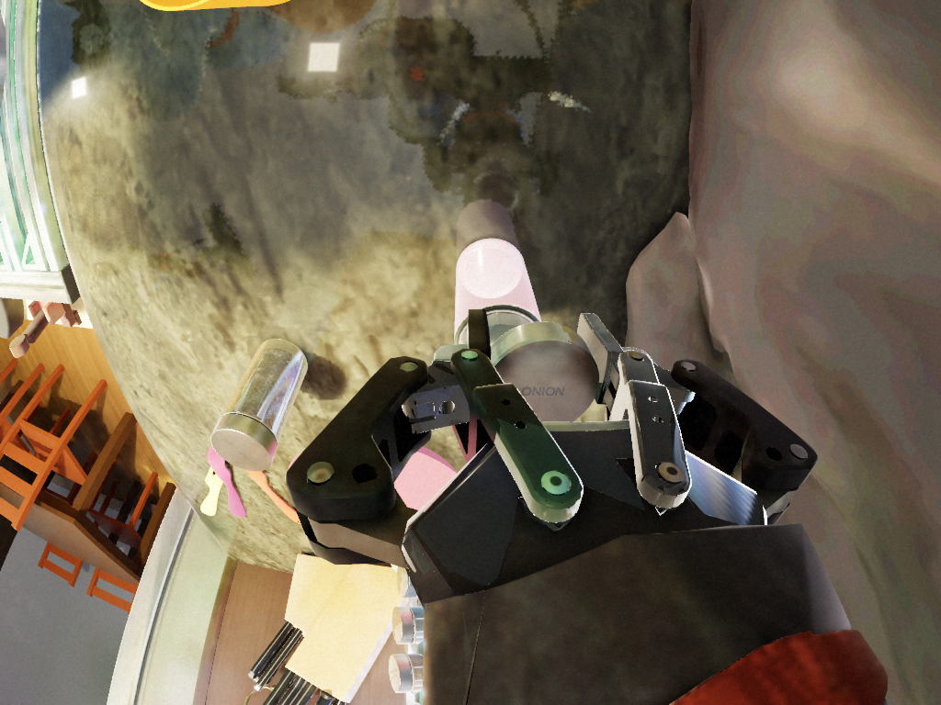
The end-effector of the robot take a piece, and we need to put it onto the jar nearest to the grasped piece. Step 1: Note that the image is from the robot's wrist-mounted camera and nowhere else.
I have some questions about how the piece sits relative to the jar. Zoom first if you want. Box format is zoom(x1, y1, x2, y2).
zoom(420, 240, 670, 490)
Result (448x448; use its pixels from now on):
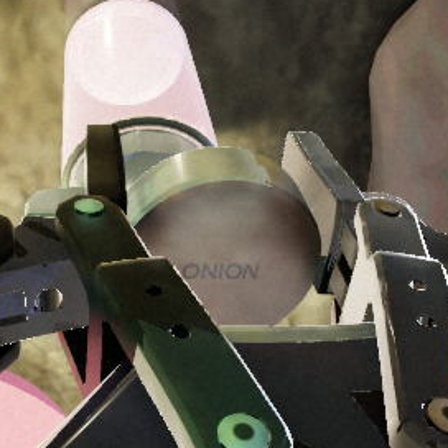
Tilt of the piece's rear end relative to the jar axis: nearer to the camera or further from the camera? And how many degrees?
nearer, 6.4°
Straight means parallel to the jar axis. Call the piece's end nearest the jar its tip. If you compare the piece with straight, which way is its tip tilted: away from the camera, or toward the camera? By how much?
Away from the camera, 6.4 degrees
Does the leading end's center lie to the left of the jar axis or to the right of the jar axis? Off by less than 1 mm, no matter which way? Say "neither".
right
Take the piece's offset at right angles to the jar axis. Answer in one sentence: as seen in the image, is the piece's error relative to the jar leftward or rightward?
Its error is rightward.
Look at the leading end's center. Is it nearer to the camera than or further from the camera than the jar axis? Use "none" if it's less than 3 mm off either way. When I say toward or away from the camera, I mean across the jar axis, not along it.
nearer
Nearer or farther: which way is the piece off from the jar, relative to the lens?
Nearer
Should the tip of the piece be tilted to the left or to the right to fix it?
The tip should be tilted to the right.
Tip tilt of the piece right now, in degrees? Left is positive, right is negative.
+2.0°
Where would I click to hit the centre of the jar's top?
[147, 212]
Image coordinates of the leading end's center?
[209, 234]
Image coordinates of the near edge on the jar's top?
[134, 151]
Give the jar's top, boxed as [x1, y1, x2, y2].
[72, 151, 220, 265]
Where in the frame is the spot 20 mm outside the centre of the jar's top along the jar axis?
[154, 267]
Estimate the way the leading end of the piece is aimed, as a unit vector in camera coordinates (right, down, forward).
[-0.03, -0.53, 0.85]
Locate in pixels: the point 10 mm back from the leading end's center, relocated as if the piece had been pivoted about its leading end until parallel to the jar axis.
[216, 266]
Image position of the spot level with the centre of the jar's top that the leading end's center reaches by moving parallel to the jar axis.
[195, 171]
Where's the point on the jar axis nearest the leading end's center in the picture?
[155, 277]
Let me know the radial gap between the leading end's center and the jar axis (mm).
16.8 mm
